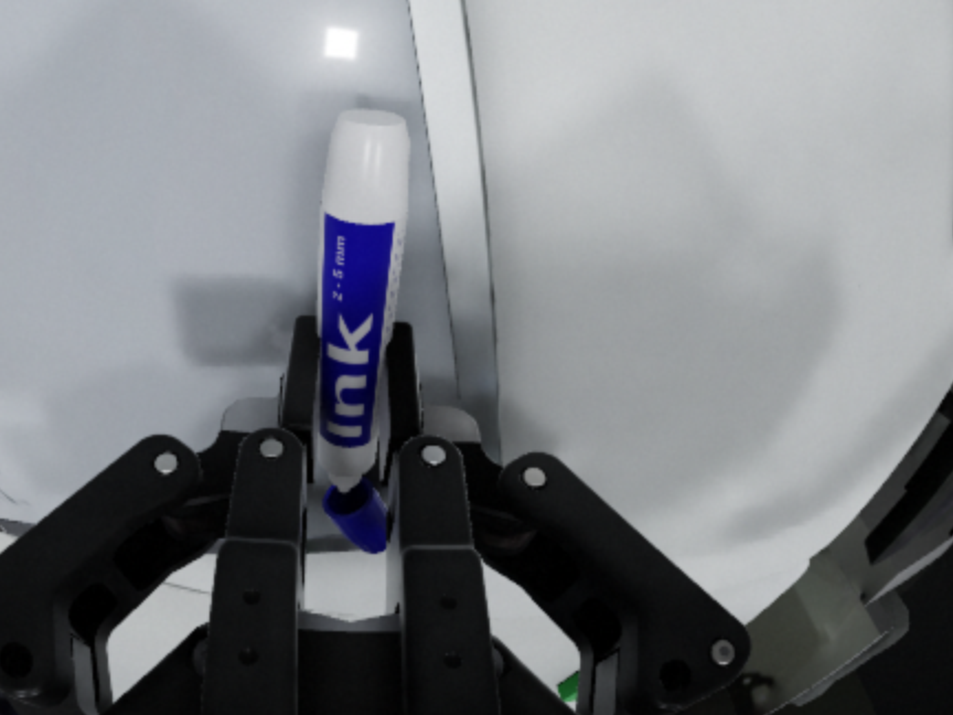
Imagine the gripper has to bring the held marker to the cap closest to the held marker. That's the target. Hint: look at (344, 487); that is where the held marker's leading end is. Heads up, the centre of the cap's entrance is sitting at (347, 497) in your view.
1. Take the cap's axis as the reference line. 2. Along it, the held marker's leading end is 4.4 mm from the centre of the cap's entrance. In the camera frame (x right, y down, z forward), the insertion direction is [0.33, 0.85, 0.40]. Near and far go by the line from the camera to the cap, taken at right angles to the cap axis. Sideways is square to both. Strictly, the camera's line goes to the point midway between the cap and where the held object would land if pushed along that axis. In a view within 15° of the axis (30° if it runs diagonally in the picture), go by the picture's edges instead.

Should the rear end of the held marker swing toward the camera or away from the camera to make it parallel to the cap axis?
Away

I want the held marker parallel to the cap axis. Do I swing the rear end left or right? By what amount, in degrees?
Left, 20°
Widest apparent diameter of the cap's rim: 45 px
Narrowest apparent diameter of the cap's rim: 32 px
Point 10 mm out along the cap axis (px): (335, 479)
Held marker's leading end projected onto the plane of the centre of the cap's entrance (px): (349, 495)
